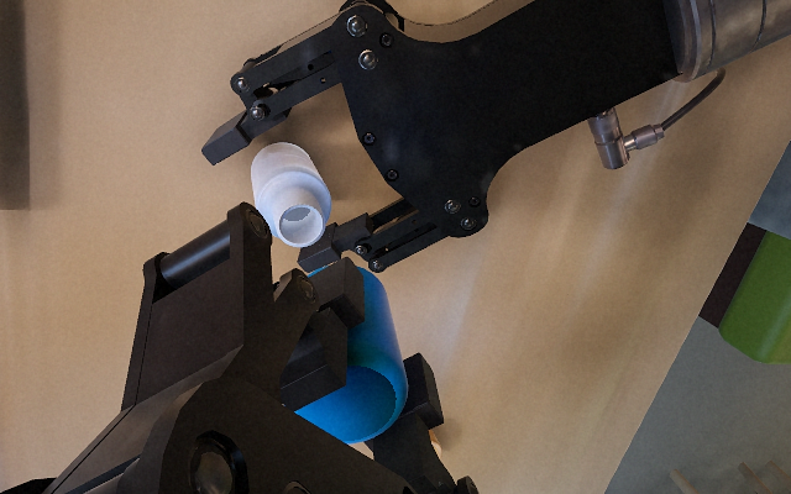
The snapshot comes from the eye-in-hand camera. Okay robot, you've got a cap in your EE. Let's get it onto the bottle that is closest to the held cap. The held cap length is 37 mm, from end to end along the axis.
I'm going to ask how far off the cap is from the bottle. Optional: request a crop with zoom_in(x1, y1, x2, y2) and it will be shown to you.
zoom_in(130, 140, 460, 470)
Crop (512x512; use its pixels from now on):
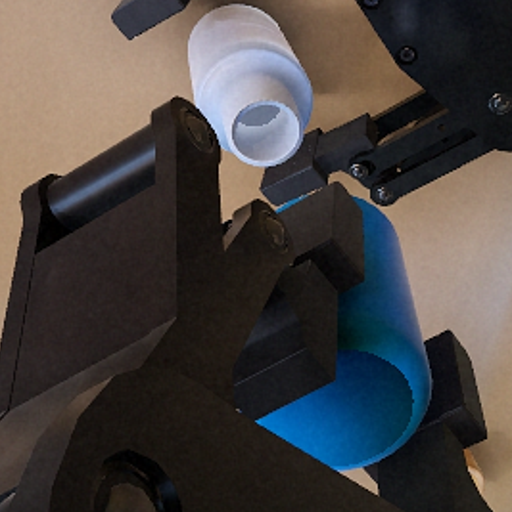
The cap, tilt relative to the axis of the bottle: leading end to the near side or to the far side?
far side
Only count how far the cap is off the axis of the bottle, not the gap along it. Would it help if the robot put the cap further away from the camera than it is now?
No
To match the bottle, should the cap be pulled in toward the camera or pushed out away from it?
Pulled in
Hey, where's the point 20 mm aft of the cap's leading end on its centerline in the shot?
[331, 328]
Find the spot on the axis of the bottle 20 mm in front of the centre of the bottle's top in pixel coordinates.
[280, 172]
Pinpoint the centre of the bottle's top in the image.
[265, 131]
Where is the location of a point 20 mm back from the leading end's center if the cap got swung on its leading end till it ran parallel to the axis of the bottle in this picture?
[353, 326]
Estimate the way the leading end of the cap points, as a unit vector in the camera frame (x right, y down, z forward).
[-0.14, -0.42, 0.90]
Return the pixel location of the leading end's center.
[327, 258]
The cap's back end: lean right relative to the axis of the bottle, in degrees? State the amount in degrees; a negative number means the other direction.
-9.1
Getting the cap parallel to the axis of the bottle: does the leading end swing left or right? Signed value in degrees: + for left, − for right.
9.1
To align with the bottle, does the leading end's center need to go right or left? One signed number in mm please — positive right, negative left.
-2
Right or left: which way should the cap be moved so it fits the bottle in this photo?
left
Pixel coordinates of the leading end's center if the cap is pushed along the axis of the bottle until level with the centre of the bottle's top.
[293, 172]
